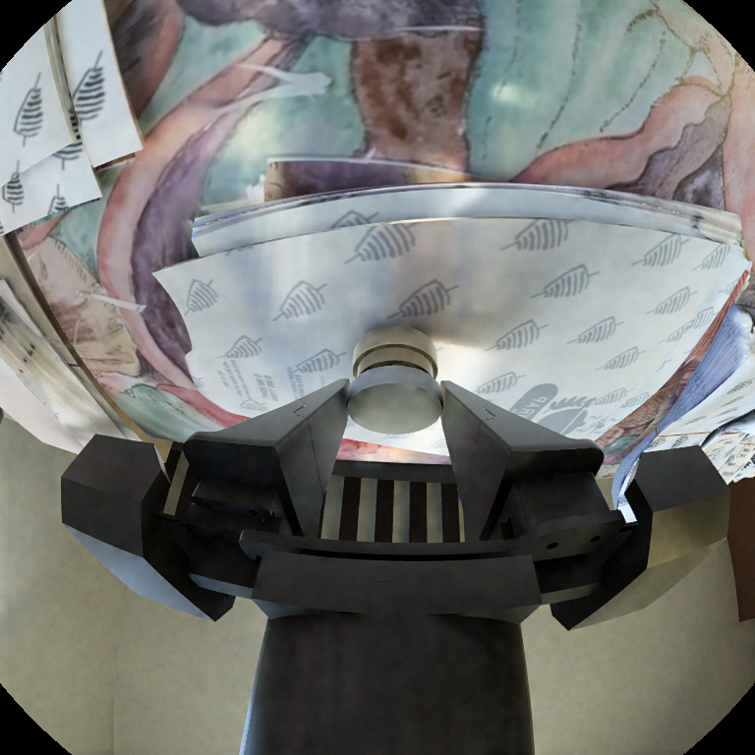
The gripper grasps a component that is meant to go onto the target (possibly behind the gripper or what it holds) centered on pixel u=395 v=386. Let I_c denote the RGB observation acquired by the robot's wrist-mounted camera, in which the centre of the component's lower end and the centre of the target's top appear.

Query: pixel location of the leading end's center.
(394, 395)
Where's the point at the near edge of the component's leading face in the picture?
(395, 364)
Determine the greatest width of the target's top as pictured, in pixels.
77
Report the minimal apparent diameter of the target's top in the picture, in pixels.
47
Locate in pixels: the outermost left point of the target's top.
(356, 385)
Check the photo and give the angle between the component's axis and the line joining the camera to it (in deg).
55
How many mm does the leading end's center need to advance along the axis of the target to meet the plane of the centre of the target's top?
7.1 mm
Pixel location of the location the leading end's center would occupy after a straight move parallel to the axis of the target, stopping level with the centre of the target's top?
(395, 381)
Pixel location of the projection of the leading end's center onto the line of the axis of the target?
(394, 399)
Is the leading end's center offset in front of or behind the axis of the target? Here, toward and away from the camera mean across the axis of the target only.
In front
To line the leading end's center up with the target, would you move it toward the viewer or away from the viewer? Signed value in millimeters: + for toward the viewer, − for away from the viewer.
-2.9
